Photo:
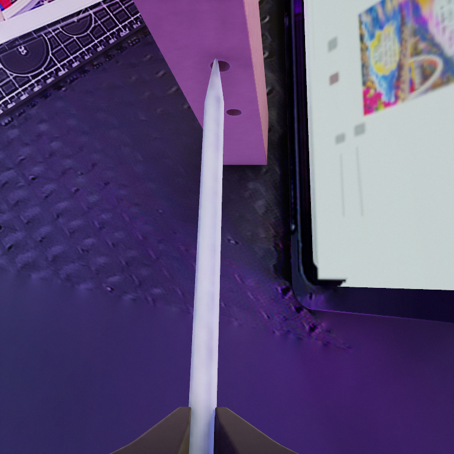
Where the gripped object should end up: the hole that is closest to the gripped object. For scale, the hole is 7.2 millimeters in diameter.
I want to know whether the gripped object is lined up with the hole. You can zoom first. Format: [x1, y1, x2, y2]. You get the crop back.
[150, 10, 280, 140]
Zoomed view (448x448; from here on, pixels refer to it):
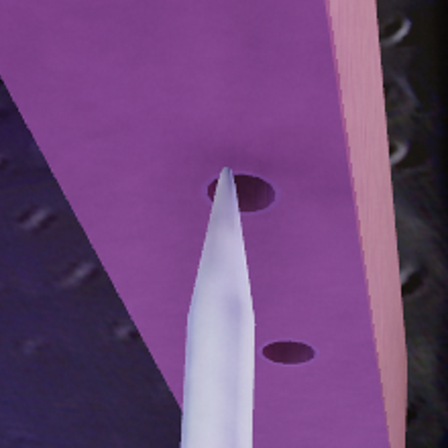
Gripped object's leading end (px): (226, 170)
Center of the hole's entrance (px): (241, 193)
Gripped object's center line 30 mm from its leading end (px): (217, 425)
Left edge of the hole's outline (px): (206, 191)
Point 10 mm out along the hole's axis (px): (236, 285)
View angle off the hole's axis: 60°
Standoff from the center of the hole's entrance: 1.8 mm
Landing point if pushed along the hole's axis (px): (227, 152)

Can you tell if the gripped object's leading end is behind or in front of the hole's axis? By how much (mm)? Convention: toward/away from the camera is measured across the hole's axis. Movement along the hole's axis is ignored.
In front, 7.1 mm

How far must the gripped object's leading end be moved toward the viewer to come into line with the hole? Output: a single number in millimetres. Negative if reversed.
-7.1

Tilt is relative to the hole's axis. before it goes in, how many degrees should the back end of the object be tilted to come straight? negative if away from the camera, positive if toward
-15°

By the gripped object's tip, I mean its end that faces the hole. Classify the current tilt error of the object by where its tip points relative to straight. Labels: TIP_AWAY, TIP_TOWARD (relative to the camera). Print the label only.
TIP_AWAY

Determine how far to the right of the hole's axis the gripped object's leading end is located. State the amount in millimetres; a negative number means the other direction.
-1.6

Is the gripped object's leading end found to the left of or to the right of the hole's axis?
Left
